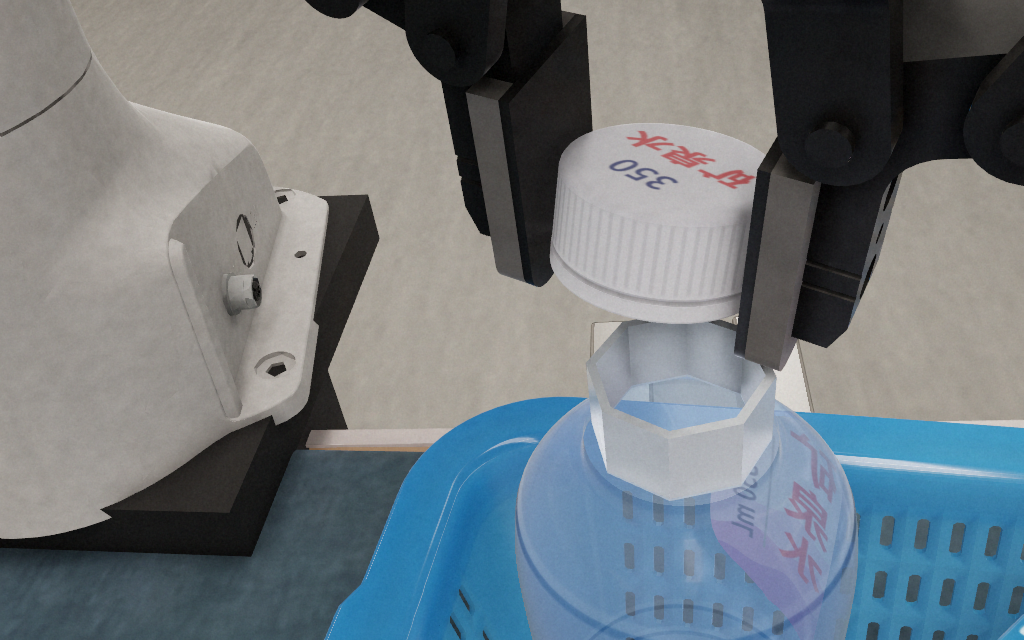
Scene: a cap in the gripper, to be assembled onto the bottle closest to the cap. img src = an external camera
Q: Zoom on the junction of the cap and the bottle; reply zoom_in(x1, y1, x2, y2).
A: zoom_in(450, 160, 920, 630)
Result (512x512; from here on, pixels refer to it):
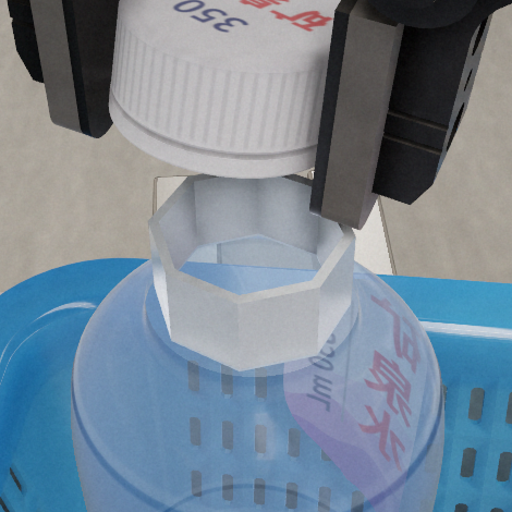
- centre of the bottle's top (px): x=248, y=227
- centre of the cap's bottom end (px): x=225, y=114
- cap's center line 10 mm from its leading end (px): x=235, y=50
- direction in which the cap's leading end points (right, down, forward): [-0.05, 0.83, 0.55]
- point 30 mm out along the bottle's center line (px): x=244, y=40
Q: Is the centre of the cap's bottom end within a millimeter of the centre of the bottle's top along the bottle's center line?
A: no
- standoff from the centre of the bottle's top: 8.3 mm
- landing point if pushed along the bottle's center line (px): x=227, y=160
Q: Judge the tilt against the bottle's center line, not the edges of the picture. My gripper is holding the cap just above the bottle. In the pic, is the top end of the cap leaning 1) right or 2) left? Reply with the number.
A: 1
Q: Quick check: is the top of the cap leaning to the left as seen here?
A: No.
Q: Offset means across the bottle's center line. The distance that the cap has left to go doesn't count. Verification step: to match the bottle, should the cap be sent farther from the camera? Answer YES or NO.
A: NO
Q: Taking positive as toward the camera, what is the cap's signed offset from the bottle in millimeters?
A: -14.4 mm
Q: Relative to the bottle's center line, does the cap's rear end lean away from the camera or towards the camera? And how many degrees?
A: 8 deg away
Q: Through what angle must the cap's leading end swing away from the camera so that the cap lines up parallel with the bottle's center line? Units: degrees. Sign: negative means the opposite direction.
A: 8
